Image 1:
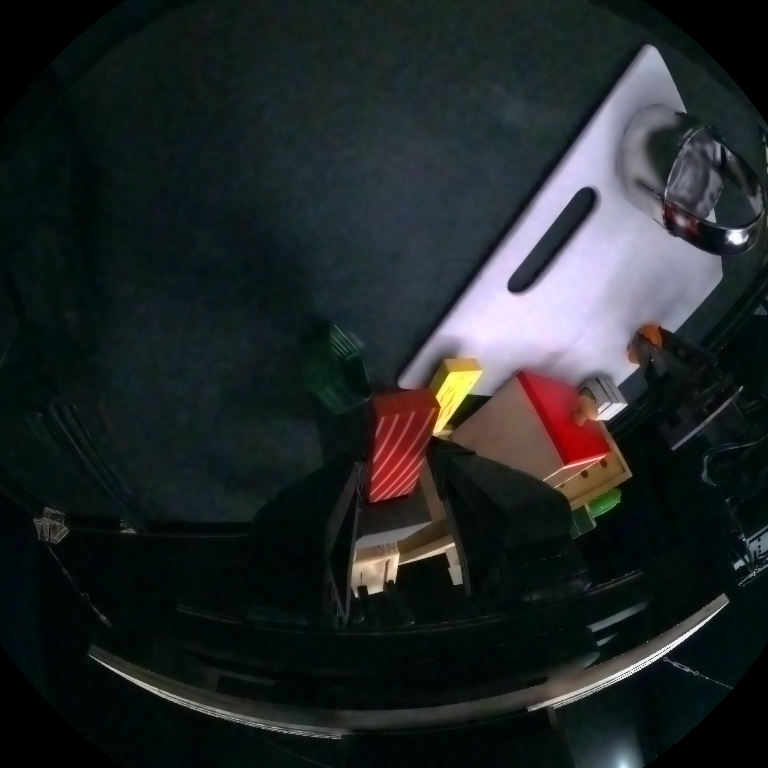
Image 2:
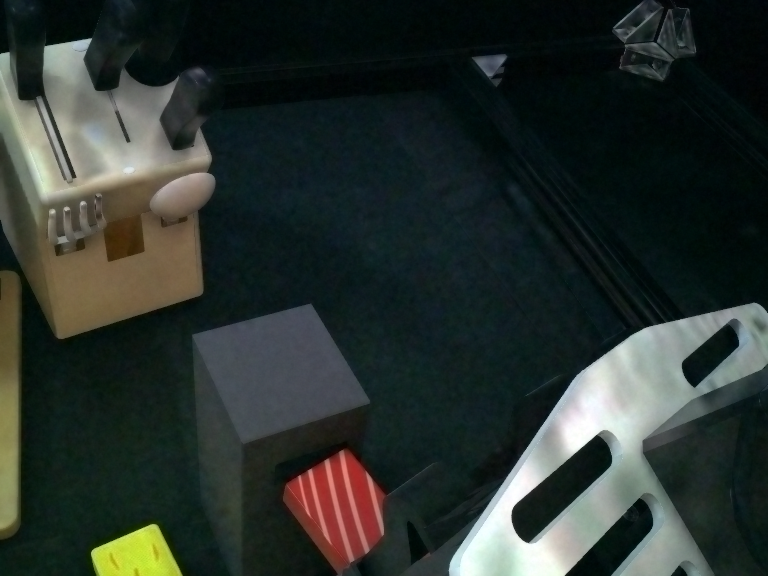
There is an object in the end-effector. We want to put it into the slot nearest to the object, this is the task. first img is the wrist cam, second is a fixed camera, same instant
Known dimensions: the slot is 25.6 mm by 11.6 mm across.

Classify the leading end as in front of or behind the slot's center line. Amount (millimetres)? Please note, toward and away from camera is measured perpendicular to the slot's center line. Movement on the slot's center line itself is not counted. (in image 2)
In front, 0.2 mm
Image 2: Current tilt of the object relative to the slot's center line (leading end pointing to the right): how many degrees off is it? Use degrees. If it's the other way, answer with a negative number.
-10
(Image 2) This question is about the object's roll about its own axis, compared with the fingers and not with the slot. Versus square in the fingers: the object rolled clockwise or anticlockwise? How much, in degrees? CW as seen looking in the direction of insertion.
Anticlockwise, 14°
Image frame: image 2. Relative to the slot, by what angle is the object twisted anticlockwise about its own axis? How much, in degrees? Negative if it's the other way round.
0
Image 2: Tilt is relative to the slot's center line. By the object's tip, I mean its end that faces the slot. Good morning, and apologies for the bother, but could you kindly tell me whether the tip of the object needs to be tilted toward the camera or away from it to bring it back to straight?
Away
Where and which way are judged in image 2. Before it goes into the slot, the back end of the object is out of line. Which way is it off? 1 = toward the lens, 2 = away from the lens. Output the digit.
2
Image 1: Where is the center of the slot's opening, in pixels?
(385, 492)
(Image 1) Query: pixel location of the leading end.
(388, 489)
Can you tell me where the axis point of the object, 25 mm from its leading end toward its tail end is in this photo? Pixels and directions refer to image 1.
(392, 468)
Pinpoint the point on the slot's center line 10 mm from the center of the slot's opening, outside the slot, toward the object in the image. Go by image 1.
(391, 485)
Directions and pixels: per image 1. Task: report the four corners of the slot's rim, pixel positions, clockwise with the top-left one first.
(361, 485), (402, 479), (408, 498), (366, 505)
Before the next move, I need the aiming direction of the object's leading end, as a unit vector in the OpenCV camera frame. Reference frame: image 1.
[-0.07, 0.69, 0.72]
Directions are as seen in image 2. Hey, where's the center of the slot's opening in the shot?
(311, 463)
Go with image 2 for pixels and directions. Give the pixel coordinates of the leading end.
(314, 472)
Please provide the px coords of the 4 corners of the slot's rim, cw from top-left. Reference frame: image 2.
(275, 464), (347, 440), (344, 461), (274, 485)
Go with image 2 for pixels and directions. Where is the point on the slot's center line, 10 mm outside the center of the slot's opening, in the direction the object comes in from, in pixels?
(323, 486)
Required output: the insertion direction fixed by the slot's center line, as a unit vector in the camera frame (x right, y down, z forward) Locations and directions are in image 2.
[-0.45, -0.64, 0.62]
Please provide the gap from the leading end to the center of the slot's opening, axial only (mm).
3.8 mm
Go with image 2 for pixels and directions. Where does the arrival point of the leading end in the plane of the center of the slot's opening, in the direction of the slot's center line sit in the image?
(309, 463)
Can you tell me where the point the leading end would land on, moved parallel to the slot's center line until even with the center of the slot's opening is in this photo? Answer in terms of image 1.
(386, 492)
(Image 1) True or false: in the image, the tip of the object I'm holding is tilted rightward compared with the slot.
True
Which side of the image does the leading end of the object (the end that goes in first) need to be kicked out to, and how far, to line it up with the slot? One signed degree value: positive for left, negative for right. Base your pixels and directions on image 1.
14°
